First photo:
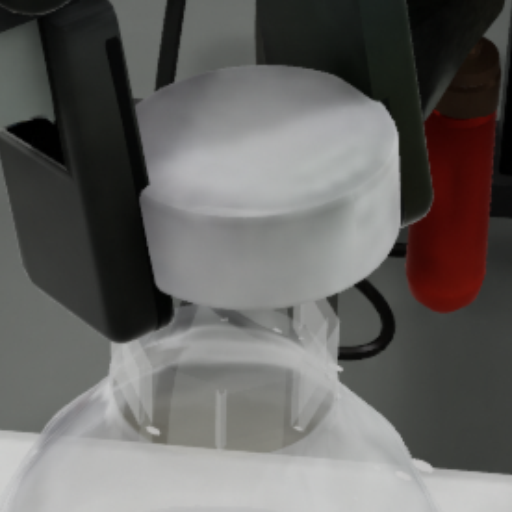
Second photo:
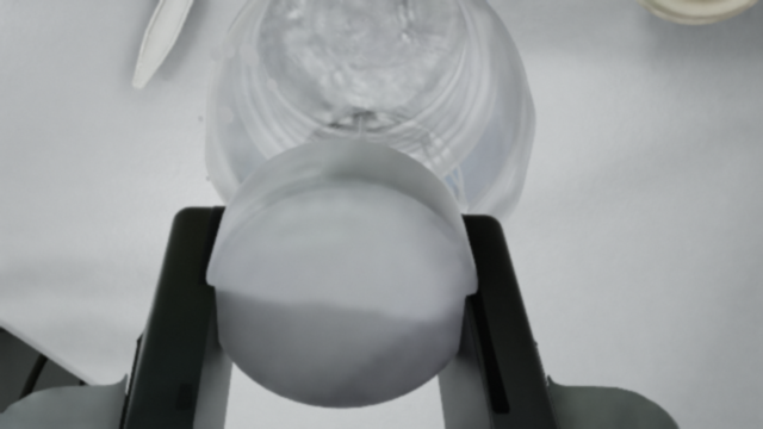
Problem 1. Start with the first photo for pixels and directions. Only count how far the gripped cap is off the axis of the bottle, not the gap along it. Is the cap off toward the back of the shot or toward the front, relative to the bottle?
Toward the back

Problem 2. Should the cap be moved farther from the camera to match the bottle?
No

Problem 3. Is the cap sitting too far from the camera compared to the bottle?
Yes

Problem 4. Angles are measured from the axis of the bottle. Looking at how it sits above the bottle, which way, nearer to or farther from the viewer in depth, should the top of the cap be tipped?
Toward the viewer

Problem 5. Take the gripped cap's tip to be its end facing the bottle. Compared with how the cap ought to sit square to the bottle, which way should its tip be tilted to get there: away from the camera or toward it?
Away from the camera

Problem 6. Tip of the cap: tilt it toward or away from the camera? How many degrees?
Away, 5.5°

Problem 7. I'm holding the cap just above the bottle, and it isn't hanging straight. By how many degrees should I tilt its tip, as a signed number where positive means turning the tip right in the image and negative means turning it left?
-4.3°

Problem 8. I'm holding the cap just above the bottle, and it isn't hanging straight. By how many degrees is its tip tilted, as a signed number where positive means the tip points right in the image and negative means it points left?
4.3°

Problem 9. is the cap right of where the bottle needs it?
yes
